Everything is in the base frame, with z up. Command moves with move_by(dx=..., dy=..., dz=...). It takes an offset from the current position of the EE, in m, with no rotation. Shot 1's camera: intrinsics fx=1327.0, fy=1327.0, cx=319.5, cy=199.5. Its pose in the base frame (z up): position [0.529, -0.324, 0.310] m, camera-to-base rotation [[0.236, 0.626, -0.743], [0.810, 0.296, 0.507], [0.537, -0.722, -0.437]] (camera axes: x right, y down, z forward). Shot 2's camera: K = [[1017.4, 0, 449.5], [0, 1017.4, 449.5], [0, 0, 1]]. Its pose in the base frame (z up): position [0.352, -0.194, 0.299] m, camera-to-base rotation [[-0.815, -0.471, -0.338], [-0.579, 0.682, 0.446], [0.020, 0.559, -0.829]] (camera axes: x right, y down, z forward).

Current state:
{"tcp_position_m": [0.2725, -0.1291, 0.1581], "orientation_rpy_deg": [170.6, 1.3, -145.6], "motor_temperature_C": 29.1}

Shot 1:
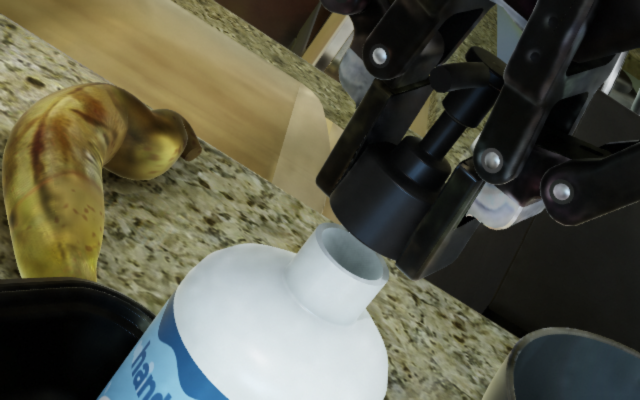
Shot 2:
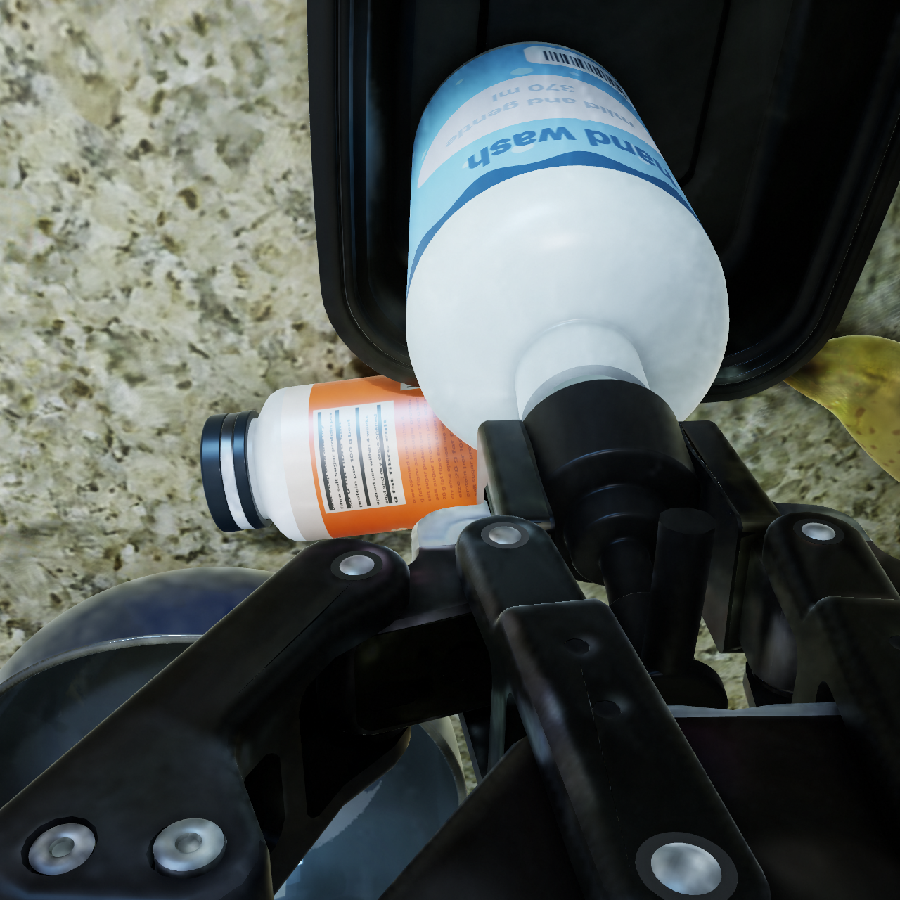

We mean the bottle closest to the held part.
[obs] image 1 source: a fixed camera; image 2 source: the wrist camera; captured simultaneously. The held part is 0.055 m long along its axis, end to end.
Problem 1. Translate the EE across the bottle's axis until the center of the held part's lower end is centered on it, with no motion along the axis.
move_by(dx=-0.0019, dy=0.0019, dz=0.0000)
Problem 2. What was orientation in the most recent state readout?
[170.6, 1.3, -145.6]
